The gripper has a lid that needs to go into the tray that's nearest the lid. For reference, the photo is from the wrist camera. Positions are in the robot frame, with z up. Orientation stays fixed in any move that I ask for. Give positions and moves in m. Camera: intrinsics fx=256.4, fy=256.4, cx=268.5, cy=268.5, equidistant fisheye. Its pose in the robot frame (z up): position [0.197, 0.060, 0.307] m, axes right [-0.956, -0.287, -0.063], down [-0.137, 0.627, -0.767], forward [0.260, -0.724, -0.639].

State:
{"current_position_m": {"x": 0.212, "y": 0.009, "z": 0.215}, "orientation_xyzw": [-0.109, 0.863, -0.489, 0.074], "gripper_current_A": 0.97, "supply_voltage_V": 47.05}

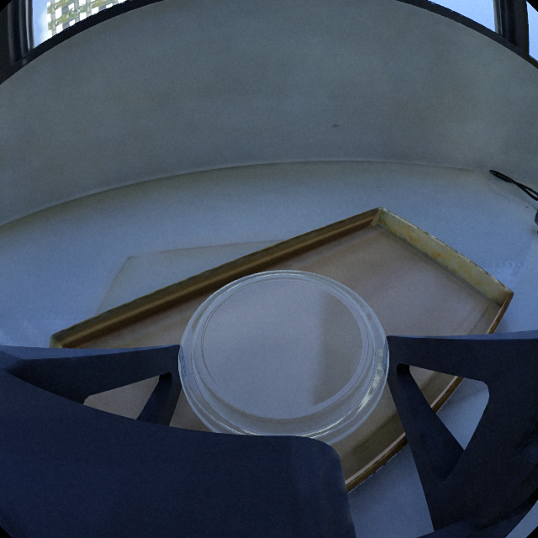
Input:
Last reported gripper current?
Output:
0.97 A
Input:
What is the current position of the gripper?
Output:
{"x": 0.212, "y": 0.009, "z": 0.215}
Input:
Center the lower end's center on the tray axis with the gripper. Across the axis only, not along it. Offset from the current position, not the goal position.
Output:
{"x": -0.006, "y": -0.016, "z": 0.000}
